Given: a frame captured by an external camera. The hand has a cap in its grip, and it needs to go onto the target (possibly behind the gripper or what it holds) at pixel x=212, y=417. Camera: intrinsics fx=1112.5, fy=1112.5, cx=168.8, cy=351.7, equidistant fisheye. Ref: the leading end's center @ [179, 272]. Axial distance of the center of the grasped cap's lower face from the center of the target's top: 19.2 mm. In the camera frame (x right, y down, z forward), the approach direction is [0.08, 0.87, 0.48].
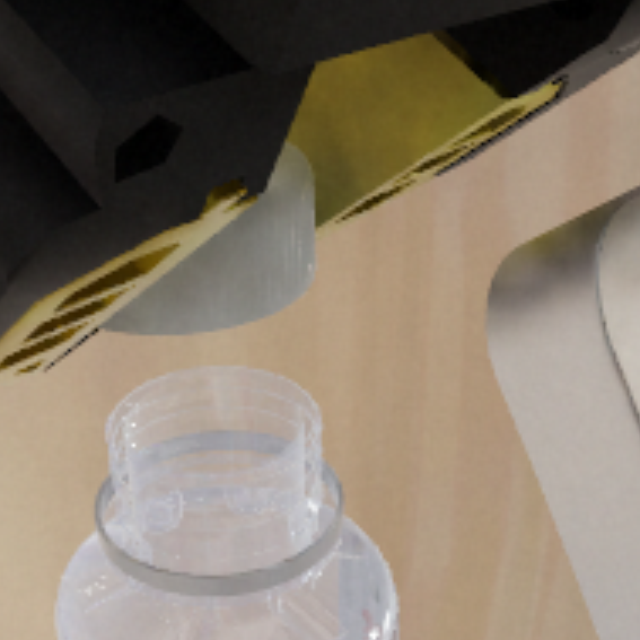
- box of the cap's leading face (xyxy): [42, 221, 316, 336]
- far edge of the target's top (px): [207, 363]
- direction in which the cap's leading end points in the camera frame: [0.07, 0.88, 0.48]
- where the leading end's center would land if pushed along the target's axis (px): [189, 401]
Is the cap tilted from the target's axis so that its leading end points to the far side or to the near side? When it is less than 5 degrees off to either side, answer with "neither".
neither
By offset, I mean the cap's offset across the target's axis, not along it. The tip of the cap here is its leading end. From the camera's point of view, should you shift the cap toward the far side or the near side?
The near side
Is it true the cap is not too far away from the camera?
No
